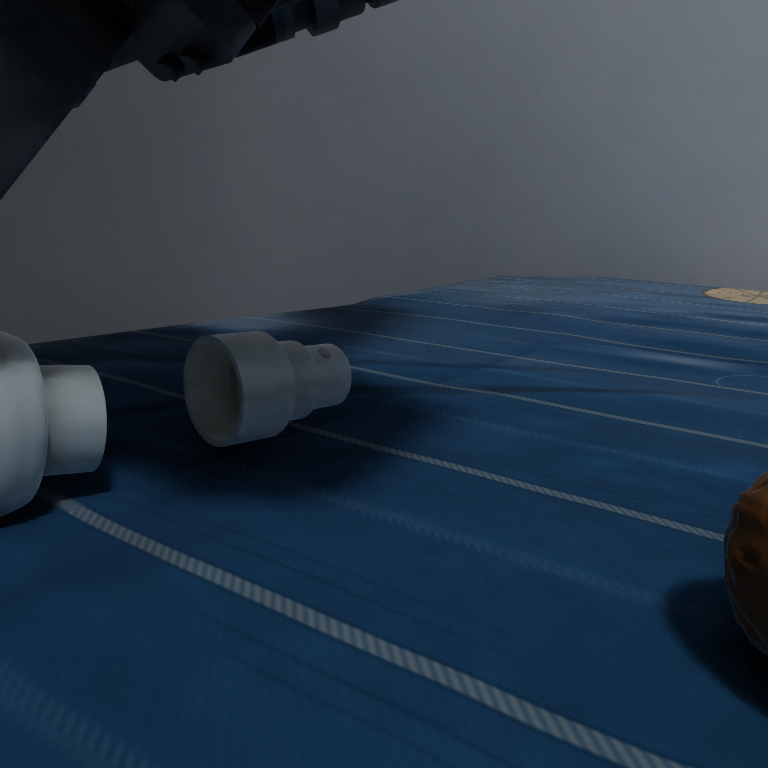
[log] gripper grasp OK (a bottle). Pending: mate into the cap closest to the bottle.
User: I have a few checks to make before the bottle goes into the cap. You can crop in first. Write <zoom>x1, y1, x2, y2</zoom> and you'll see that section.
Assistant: <zoom>0, 220, 340, 560</zoom>
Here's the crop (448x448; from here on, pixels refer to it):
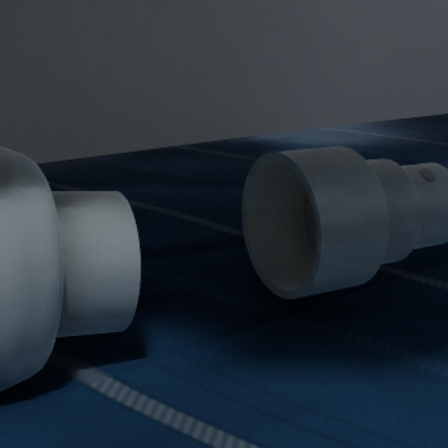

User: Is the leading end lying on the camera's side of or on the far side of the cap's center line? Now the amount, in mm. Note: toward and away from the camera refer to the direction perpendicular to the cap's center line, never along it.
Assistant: 0 mm

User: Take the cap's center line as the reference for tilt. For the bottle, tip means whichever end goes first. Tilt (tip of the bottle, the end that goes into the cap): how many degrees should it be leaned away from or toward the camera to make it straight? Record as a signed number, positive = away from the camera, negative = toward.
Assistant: 4°

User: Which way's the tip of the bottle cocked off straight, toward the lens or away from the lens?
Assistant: Toward

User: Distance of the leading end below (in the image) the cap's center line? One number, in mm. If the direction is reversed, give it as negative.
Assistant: +2

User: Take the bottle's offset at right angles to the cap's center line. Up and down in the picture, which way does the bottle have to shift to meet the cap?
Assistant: Up

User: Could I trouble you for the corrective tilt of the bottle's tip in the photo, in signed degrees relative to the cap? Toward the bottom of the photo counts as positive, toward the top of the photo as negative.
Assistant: -6°

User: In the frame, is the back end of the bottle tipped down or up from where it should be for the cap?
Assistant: up

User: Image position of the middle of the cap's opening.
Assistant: (279, 225)

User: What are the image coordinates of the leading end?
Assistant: (116, 261)

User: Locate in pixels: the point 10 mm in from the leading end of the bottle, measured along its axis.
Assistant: (43, 264)

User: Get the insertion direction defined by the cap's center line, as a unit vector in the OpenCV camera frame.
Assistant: [0.71, -0.12, 0.69]

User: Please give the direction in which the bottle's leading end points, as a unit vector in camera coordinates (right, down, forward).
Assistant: [0.78, -0.02, 0.63]

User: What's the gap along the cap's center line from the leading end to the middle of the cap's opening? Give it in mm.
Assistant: 27 mm

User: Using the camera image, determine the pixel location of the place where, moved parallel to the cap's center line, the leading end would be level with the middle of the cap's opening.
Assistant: (280, 236)
